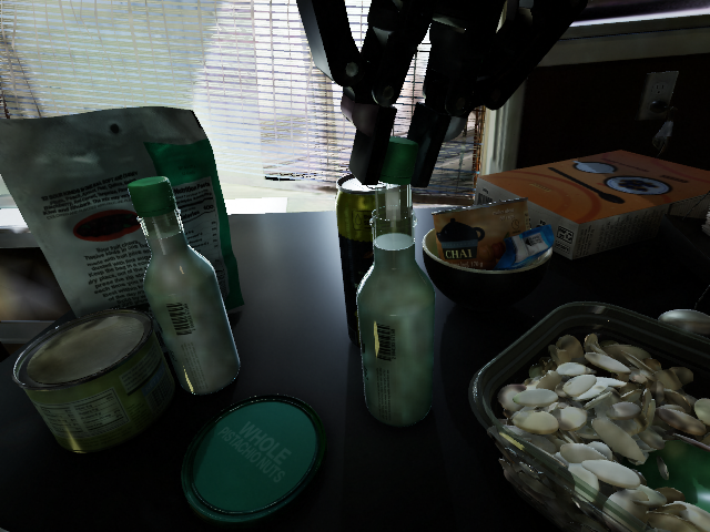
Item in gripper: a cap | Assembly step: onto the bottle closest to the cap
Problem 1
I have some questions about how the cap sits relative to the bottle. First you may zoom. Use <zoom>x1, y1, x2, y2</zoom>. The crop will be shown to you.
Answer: <zoom>330, 130, 450, 250</zoom>
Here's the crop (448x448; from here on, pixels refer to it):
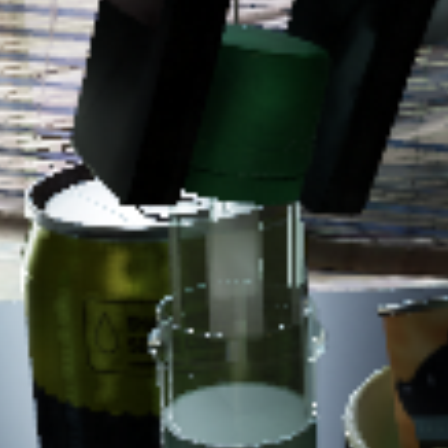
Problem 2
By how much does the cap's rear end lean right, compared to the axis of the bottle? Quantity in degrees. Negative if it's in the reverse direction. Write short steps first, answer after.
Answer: Leading end at [214, 179]
10 mm back along its center line: [228, 108]
If it were straight, that would be at [211, 107]
The difference has a component of 16.9 px right
At about 7.29 px/mm, that's 16.9 / 7.29 = 2.3 mm
Its rear end leans asin(2.3 / 10) = 13° that way, so its leading end points left
Answer: 13
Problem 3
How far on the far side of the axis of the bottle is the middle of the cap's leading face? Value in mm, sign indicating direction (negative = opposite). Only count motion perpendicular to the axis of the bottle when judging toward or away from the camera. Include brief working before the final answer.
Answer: Leading end at [214, 179], bottle at [233, 212]
Gap along the axis ≈ 5.9 mm
Pushed straight on, it lands at [215, 220]
Its miss has a component of 7.2 px closer to the camera
Scale that way ≈ 2.08 px/mm
Offset = 7.2 / 2.08 = 3.5 mm
Answer: -3.5
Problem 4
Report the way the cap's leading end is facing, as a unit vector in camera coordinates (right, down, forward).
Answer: [-0.16, 0.88, 0.44]
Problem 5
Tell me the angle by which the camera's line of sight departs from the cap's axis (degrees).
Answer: 77
